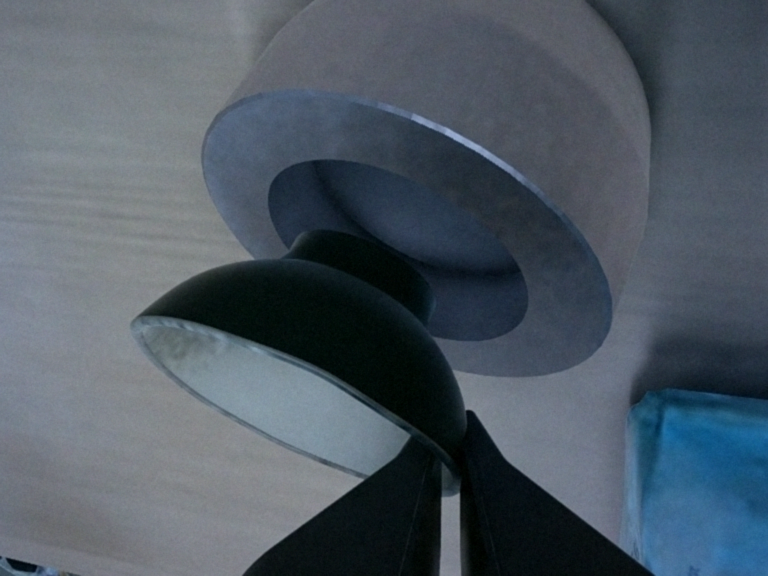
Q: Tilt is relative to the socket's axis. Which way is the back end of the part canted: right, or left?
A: It's canted right.
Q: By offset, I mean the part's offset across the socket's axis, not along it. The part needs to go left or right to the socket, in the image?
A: Right
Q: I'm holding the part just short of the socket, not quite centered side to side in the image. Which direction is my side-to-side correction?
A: Rightward.
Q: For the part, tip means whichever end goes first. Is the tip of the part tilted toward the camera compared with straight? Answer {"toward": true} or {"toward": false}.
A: {"toward": true}
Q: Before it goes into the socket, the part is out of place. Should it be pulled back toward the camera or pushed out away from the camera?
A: Pushed out
